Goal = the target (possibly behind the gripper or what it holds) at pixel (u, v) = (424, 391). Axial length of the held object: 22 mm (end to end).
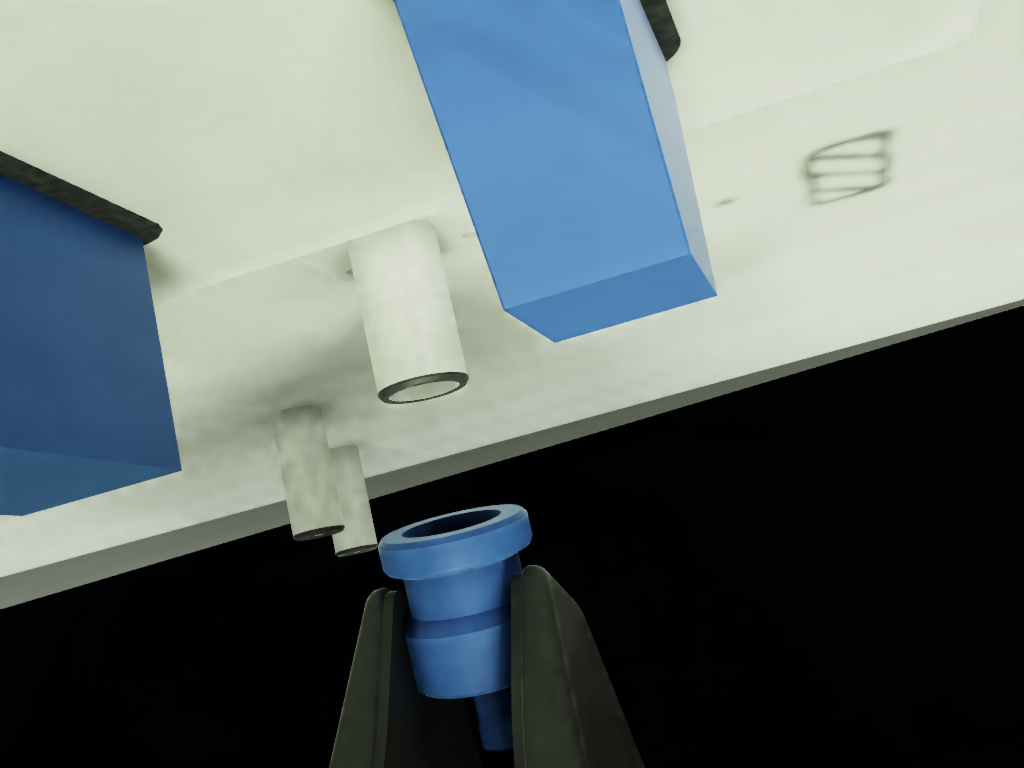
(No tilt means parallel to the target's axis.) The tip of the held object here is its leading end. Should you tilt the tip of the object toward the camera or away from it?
away

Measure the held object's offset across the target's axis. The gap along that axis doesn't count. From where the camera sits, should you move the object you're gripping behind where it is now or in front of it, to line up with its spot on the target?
In front
